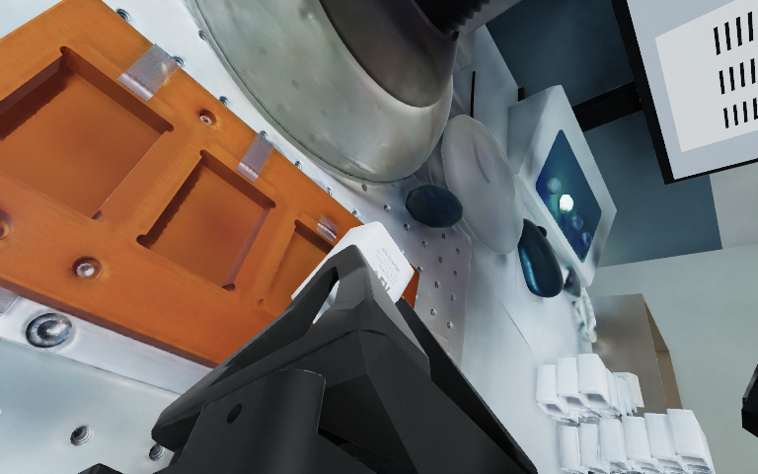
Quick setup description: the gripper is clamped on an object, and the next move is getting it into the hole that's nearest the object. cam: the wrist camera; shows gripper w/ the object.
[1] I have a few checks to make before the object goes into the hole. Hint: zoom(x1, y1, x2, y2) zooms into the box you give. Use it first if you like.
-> zoom(140, 180, 420, 460)
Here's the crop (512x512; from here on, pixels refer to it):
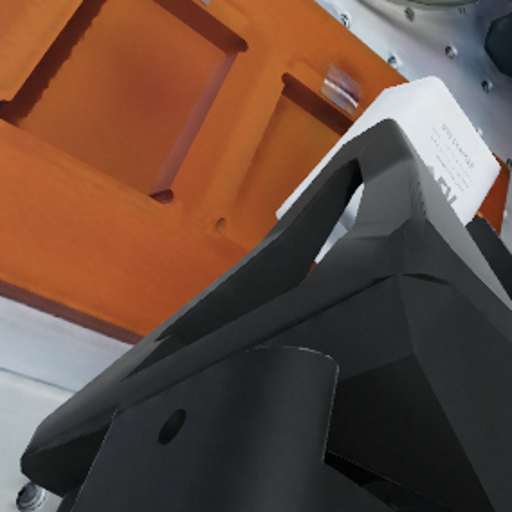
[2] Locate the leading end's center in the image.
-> (369, 193)
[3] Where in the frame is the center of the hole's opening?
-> (309, 180)
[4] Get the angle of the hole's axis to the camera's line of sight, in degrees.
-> 39°
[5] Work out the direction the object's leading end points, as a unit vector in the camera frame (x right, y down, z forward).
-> [-0.69, 0.16, 0.70]
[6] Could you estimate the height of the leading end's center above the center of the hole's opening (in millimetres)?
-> 14.5 mm
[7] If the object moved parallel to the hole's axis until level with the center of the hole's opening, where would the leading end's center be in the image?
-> (333, 200)
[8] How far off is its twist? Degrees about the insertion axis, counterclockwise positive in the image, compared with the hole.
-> -18
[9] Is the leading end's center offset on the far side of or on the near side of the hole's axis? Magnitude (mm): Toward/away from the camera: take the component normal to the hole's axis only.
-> far side, 6.7 mm
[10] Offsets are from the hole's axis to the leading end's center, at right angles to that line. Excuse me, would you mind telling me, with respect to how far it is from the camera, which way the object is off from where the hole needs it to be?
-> Too far from the camera
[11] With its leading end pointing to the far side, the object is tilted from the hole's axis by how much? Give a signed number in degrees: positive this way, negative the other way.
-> 5
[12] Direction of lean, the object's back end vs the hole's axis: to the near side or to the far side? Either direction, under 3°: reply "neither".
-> near side
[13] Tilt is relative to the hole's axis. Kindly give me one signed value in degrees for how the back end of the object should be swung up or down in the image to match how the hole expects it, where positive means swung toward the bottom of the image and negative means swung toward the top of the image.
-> -4°
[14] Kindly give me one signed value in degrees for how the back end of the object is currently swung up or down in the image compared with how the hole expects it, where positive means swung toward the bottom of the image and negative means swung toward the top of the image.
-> +4°
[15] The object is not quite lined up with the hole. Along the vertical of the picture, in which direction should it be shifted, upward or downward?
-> Upward
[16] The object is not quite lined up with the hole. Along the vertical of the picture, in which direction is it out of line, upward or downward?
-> Downward
